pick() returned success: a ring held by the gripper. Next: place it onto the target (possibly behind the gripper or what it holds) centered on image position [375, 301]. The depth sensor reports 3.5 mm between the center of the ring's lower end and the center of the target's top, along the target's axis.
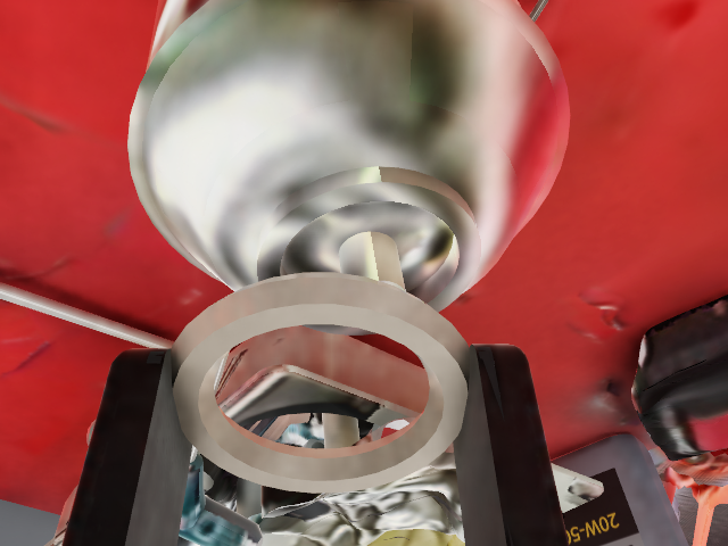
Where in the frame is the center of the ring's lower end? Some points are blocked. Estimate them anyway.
(322, 379)

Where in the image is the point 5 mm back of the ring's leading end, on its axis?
(322, 408)

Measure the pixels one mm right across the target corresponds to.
7.8

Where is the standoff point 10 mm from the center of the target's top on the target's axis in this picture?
(386, 366)

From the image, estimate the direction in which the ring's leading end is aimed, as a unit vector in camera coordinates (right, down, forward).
[-0.02, -0.64, 0.77]

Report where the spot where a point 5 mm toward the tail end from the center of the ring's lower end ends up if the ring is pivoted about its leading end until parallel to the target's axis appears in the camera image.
(325, 411)

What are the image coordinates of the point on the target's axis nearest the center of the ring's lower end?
(379, 323)

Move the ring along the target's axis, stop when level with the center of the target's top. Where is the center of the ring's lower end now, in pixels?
(321, 357)

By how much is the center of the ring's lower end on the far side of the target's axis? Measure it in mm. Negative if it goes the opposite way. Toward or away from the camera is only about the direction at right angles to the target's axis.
11.1

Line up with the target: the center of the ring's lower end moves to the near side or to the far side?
near side

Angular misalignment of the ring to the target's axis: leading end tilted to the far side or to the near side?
far side

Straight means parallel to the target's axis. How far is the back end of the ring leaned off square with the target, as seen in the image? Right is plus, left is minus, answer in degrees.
-5°

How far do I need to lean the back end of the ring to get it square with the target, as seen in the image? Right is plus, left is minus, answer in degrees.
5°
